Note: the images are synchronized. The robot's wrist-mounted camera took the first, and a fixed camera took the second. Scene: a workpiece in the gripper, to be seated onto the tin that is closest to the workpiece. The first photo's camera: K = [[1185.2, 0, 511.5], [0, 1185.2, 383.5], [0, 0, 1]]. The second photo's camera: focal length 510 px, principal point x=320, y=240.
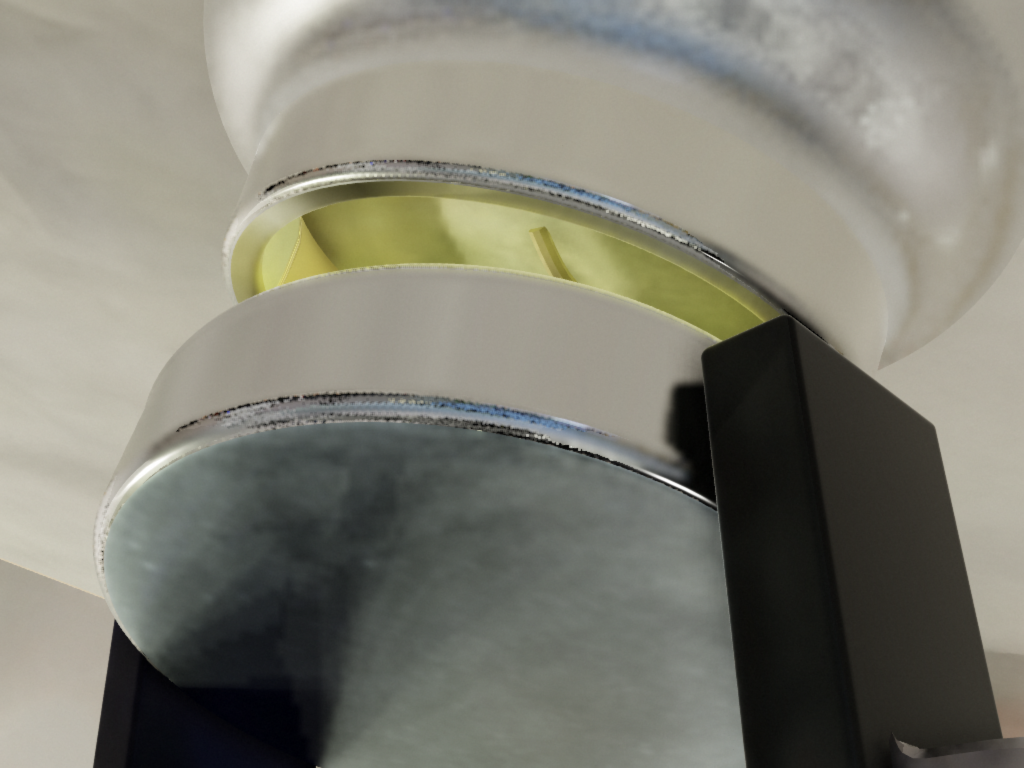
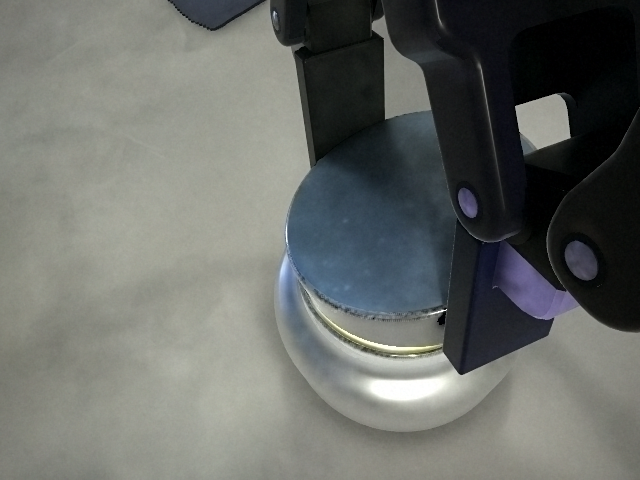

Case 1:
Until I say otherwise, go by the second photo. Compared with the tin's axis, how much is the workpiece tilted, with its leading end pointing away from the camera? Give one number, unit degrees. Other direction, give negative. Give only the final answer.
-9
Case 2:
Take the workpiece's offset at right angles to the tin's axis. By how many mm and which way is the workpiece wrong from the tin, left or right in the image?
4.6 mm right
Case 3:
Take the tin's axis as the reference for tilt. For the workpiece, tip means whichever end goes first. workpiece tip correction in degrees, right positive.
-14
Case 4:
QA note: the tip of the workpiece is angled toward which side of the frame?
Right
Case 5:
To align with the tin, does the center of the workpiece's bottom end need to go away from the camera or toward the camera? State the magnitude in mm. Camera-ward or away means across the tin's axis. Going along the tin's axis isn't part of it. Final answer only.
0.1 mm away
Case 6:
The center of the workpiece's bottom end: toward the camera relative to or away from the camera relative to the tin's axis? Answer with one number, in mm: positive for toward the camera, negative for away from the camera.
0.1
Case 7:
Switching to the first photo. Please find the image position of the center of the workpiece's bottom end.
x=495, y=526
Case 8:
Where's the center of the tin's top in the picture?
x=528, y=377
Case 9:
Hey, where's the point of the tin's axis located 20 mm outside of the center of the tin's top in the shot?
x=463, y=585
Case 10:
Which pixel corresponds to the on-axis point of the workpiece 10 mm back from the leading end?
x=475, y=624
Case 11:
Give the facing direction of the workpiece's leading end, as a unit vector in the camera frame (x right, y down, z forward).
[0.16, -0.74, 0.65]
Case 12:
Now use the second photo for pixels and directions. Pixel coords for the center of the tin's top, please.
x=399, y=253
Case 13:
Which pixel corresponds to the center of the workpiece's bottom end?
x=418, y=232
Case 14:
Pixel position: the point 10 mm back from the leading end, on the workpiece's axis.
x=409, y=208
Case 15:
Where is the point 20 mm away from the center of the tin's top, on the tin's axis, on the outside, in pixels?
x=400, y=217
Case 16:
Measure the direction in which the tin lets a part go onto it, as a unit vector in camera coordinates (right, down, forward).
[0.12, 0.45, 0.88]
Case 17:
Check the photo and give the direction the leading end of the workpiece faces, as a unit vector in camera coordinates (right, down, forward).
[0.34, 0.59, 0.74]
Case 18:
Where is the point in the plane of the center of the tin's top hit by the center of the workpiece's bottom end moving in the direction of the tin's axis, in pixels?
x=415, y=254
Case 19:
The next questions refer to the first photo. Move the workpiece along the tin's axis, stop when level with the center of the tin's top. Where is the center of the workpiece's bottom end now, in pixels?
x=534, y=401
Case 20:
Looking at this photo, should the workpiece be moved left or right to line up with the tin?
It should be moved left.
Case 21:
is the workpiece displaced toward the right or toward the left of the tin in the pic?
toward the right
